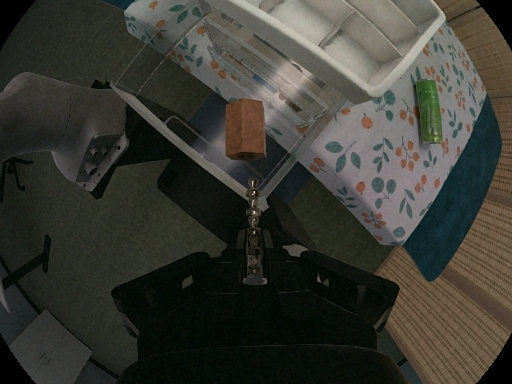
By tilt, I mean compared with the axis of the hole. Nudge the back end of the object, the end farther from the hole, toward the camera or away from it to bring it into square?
Away from it
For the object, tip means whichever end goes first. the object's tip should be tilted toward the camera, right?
yes
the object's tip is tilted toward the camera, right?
no
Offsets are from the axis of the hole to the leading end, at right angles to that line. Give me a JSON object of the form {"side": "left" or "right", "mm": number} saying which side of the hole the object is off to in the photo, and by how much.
{"side": "right", "mm": 4.8}
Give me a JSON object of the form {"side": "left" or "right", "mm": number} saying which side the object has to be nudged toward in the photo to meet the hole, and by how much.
{"side": "left", "mm": 4.8}
